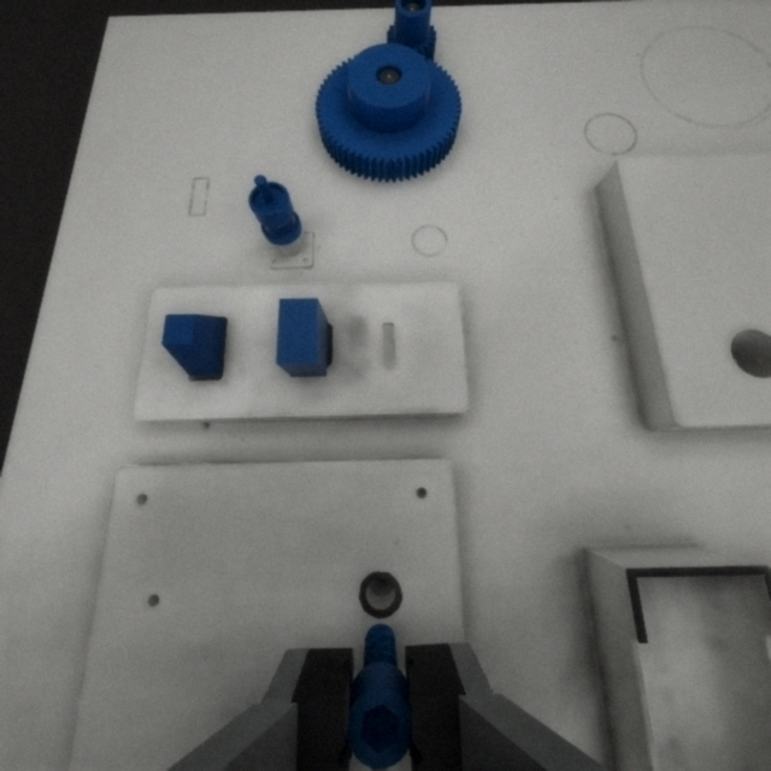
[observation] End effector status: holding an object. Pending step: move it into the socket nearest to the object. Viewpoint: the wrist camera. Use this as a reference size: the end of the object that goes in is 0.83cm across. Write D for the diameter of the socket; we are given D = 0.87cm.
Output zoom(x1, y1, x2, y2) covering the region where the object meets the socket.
zoom(250, 530, 470, 750)
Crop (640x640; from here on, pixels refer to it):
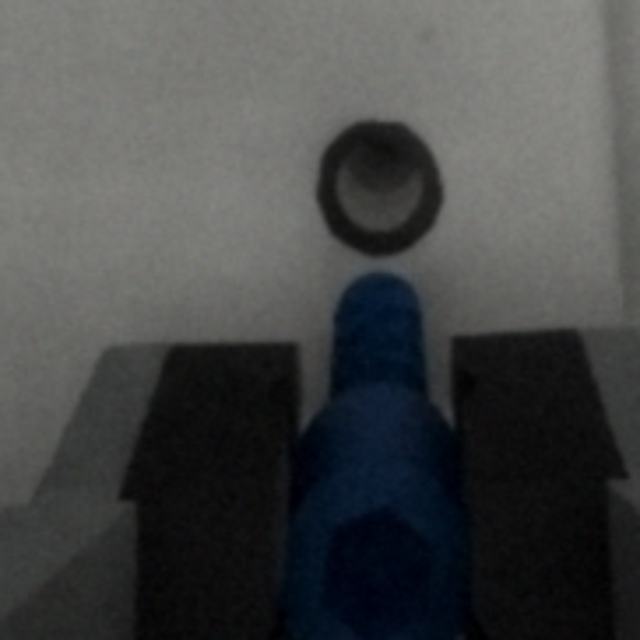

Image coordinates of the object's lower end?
(378, 317)

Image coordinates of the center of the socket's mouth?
(379, 187)

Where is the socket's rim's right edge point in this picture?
(422, 190)

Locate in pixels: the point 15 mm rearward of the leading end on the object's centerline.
(377, 428)

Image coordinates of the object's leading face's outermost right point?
(422, 319)

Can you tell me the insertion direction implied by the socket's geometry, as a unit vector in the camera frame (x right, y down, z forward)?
[0.01, 0.22, 0.98]

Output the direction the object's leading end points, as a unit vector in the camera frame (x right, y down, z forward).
[-0.01, 0.21, 0.98]

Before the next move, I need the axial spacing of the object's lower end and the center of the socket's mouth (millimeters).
6.4 mm

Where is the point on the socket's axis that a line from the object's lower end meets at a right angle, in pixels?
(377, 216)

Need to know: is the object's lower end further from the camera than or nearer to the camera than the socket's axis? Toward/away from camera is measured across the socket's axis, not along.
further

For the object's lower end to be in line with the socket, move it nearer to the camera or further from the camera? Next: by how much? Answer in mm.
nearer, 8.5 mm

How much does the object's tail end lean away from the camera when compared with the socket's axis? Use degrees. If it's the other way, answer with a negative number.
0

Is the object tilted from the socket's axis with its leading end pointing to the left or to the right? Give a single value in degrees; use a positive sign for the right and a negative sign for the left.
-1
